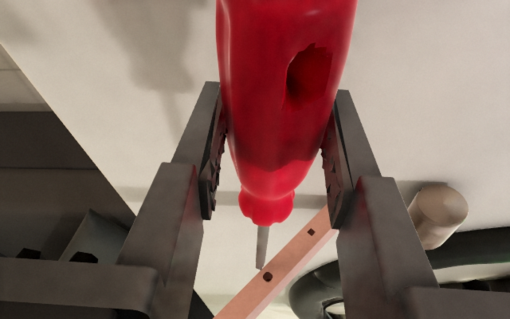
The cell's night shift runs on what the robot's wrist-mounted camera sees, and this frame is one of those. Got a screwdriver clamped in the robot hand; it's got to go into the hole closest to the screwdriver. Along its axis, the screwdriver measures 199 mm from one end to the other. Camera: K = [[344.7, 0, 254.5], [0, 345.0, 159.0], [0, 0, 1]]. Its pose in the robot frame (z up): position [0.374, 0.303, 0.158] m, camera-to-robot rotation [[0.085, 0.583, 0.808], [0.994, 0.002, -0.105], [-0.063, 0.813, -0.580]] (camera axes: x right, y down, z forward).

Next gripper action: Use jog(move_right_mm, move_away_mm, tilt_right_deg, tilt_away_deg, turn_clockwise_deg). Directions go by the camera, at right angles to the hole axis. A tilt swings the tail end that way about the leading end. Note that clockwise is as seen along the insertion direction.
jog(4.2, -4.3, -6, 3, 0)
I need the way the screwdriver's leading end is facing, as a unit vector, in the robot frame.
[0.99, -0.11, -0.02]
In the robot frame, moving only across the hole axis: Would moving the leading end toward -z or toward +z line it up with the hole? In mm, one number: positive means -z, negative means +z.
-3.1
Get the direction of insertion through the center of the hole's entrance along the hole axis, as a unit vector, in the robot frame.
[1.00, 0.00, 0.00]
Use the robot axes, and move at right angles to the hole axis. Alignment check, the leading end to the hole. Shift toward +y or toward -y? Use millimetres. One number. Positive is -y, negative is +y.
-5.1
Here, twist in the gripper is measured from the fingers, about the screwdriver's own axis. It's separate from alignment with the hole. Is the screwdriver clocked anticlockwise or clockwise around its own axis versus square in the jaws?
Clockwise
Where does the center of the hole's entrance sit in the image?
[267, 276]
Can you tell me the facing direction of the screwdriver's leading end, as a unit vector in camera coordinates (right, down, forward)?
[-0.02, 0.56, 0.83]
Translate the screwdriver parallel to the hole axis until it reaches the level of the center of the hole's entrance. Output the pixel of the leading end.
[260, 271]
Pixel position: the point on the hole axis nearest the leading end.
[267, 273]
